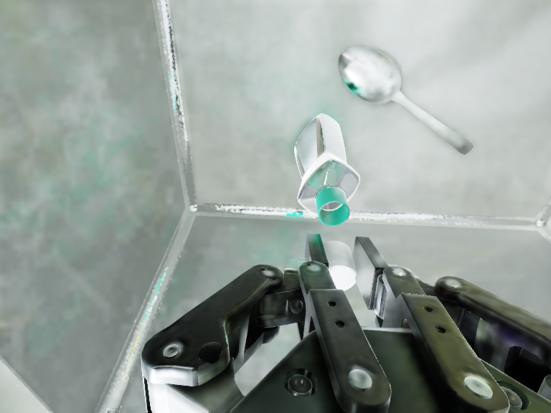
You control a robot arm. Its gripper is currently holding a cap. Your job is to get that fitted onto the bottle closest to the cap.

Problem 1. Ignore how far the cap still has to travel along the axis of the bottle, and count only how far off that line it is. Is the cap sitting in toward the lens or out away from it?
out

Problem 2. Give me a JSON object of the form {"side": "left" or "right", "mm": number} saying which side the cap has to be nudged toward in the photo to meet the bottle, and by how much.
{"side": "right", "mm": 6.8}
